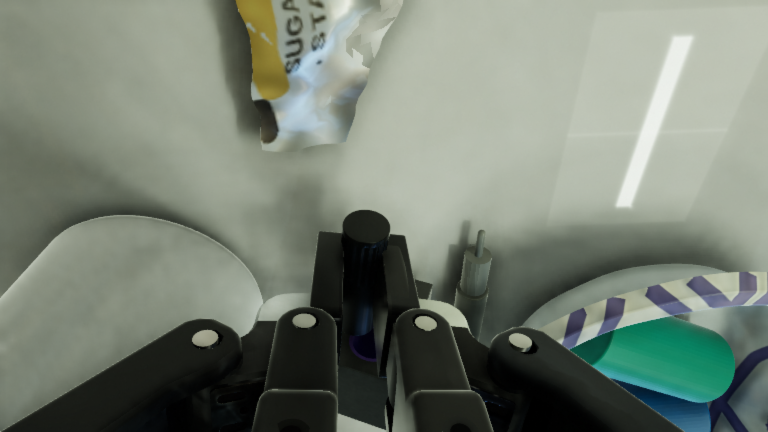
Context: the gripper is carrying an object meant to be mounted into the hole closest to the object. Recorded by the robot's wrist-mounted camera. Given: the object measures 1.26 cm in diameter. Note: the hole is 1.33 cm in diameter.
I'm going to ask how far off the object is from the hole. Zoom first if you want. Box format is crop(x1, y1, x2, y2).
crop(240, 200, 460, 420)
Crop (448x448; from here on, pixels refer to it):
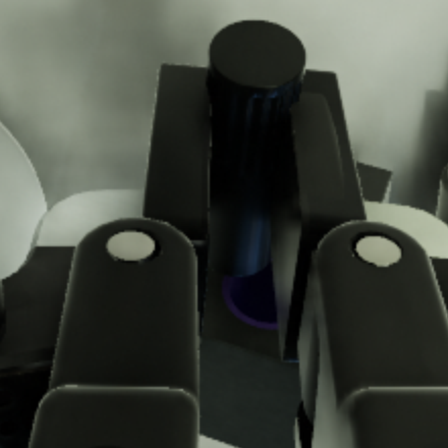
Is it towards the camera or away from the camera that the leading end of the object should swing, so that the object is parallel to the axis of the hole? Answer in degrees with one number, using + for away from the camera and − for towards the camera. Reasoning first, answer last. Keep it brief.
Leading end at [236, 243]
30 mm back along its center line: [250, 114]
If it were straight, that would be at [238, 103]
The difference has a component of 10.2 px towards the camera
At about 5.05 px/mm, that's 10.2 / 5.05 = 2.0 mm
Its back end leans asin(2.0 / 30) = 4° that way, so its leading end points away from the camera
Answer: -4
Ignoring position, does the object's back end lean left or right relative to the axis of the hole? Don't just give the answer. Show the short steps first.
Leading end at [236, 243]
30 mm back along its center line: [250, 114]
If it were straight, that would be at [238, 103]
The difference has a component of 12.6 px right
At about 7.31 px/mm, that's 12.6 / 7.31 = 1.7 mm
Its back end leans asin(1.7 / 30) = 3° that way, so its leading end points left
Answer: right
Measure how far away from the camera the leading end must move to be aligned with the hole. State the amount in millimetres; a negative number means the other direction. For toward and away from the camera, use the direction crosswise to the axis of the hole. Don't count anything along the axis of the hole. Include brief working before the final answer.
Leading end at [236, 243], hole at [271, 286]
Gap along the axis ≈ 4.6 mm
Pushed straight in, it lands at [235, 261]
Its miss has a component of 23.7 px away from the camera
Scale that way ≈ 5.19 px/mm
Offset = 23.7 / 5.19 = 4.6 mm
Answer: -4.6
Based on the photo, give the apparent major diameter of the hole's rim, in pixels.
85 px
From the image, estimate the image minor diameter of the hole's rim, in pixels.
70 px
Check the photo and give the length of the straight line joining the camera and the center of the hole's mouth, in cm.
15.9 cm
